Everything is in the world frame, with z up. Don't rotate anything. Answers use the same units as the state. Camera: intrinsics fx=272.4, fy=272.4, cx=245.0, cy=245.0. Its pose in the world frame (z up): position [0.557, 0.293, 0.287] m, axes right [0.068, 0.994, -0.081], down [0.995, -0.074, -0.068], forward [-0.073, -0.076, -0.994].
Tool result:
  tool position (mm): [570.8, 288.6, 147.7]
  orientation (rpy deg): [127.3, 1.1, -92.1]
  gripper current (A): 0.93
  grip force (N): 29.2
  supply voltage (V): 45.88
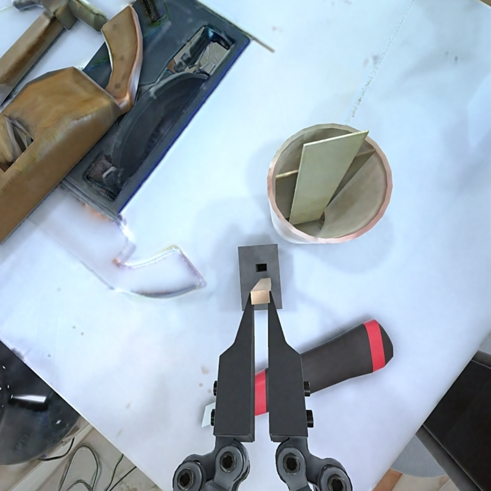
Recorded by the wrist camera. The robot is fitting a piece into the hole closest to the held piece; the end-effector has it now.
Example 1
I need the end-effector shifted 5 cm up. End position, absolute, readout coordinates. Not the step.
[570.8, 288.6, 197.7]
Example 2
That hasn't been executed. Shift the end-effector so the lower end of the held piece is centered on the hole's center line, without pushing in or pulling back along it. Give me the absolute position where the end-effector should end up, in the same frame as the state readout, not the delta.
[558.6, 285.3, 147.7]
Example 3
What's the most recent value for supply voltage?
45.88 V
